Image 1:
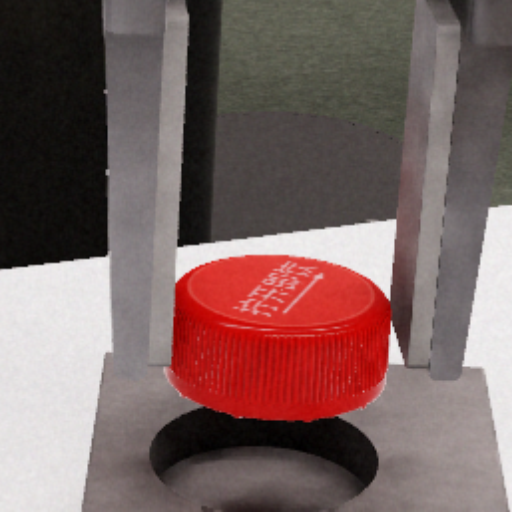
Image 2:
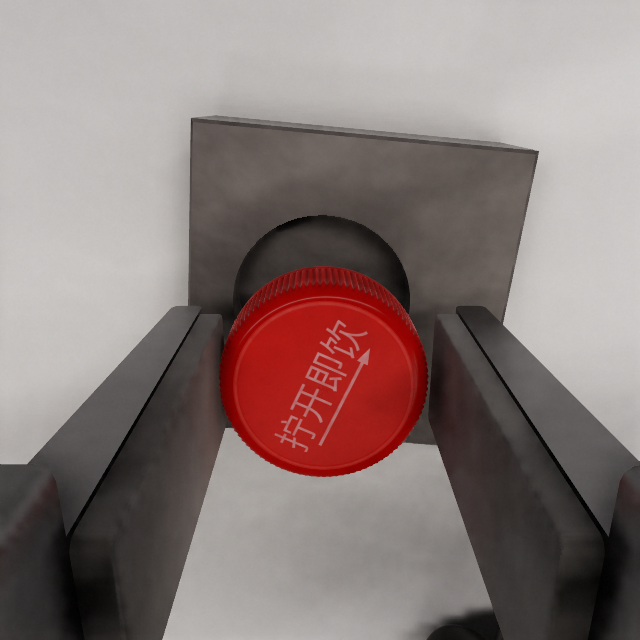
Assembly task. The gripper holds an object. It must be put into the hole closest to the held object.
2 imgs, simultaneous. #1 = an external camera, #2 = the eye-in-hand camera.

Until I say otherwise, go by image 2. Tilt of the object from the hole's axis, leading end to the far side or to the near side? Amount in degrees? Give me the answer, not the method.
far side, 4°

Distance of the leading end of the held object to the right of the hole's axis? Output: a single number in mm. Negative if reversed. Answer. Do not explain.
0.4

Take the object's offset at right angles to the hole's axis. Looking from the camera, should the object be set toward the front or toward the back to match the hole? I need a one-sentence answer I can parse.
It should be set toward the front.

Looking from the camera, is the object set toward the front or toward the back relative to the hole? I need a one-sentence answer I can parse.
It is set toward the back.

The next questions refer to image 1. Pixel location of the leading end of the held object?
(275, 376)

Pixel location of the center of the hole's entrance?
(264, 455)

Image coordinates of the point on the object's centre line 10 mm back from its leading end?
(280, 307)

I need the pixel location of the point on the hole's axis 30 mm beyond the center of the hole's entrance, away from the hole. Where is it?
(276, 259)

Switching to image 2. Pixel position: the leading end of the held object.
(322, 358)

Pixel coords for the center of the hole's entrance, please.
(321, 303)

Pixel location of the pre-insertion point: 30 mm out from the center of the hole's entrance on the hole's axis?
(319, 376)

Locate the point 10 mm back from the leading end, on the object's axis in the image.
(323, 381)

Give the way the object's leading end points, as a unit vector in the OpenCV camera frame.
[-0.01, -0.28, 0.96]

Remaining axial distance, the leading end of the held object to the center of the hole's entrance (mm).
14.6 mm

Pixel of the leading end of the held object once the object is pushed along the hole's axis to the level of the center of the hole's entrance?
(323, 325)

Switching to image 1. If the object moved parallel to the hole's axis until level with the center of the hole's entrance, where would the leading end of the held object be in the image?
(269, 471)

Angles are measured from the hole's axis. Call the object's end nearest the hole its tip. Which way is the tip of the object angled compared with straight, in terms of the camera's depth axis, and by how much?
Toward the camera, 4°

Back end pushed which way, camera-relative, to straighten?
Toward the camera.
